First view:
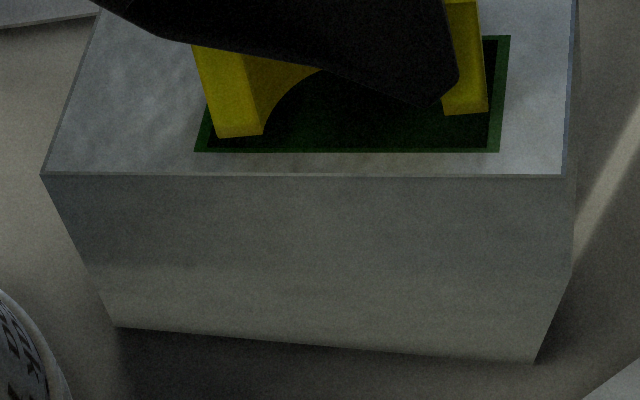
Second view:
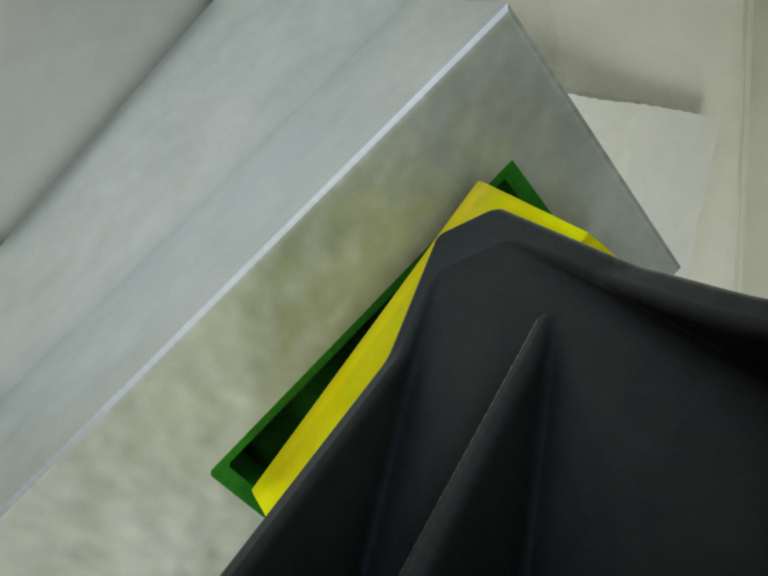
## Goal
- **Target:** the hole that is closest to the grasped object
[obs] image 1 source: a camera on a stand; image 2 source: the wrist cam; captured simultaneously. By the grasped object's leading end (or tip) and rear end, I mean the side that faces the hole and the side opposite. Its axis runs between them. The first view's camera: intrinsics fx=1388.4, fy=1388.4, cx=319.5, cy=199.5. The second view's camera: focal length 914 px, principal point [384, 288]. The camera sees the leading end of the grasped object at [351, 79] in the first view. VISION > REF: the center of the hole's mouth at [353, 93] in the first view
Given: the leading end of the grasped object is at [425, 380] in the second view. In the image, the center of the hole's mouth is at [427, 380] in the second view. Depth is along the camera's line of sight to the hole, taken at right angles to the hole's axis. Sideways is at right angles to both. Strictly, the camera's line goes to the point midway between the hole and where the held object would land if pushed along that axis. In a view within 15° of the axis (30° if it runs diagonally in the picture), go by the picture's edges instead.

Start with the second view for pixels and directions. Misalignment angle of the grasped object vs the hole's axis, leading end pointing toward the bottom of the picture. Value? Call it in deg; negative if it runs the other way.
1
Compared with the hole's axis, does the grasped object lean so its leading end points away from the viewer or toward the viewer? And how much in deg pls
1° away
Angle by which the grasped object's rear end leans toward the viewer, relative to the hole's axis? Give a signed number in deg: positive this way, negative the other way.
1
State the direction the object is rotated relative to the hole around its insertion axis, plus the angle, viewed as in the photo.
counterclockwise, 9°
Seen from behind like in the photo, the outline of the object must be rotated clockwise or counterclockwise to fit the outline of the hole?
clockwise
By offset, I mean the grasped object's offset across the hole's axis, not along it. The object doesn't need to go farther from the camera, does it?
Yes, it does.
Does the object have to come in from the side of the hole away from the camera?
No
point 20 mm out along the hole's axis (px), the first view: [339, 31]
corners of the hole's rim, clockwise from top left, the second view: [504, 178], [601, 307], [354, 567], [225, 463]
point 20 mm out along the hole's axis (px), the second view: [486, 430]
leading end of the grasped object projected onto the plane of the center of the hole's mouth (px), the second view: [419, 374]
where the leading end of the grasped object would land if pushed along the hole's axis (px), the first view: [353, 87]
